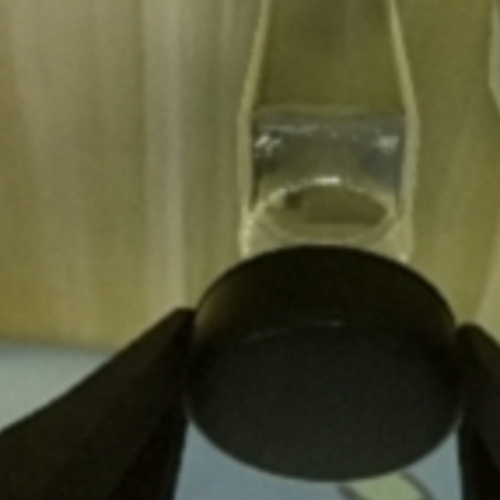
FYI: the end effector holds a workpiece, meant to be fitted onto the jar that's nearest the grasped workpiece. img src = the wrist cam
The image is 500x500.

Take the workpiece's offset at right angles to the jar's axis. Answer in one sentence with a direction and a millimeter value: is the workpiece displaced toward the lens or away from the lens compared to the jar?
It is displaced 9.9 mm toward the lens.

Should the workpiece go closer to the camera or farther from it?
Farther
